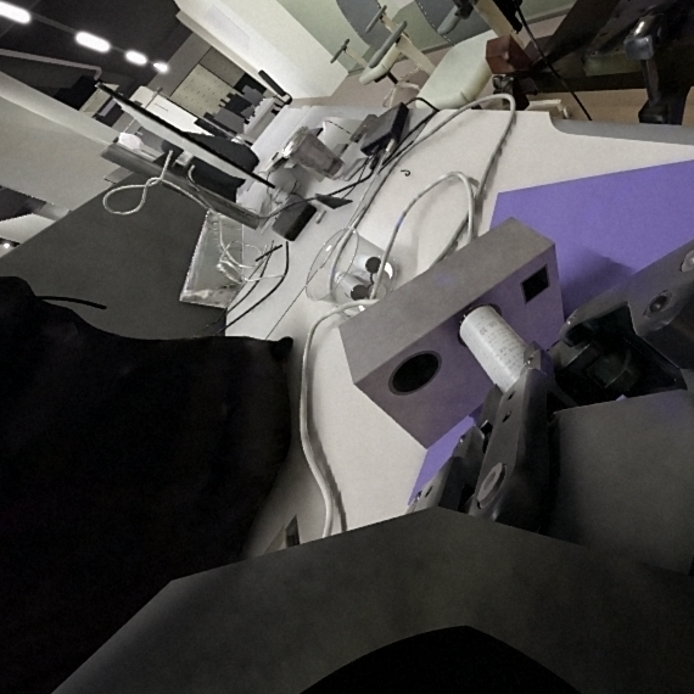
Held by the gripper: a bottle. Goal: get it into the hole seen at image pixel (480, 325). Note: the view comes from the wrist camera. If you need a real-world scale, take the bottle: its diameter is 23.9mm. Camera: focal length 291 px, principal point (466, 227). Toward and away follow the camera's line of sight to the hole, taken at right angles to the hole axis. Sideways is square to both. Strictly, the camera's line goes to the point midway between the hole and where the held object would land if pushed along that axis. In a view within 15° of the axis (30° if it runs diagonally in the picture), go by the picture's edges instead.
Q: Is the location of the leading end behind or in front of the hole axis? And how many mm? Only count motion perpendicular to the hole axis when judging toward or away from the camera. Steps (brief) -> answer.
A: Leading end at (474, 319), hole at (480, 325)
Gap along the axis ≈ 5.5 mm
Pushed straight in, it lands at (469, 313)
Its miss has a component of 16.2 px toward the viewer
Scale that way ≈ 1.0 px/mm
Offset = 16.2 / 1.0 = 16.2 mm
Answer: 16.2 mm in front
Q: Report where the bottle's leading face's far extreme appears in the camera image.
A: (482, 328)
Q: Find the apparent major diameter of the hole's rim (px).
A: 46
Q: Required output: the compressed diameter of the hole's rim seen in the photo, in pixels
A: 26
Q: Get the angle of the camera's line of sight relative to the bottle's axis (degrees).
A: 54
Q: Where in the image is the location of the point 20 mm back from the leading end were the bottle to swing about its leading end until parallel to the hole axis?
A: (495, 344)
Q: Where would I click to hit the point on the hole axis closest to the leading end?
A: (485, 331)
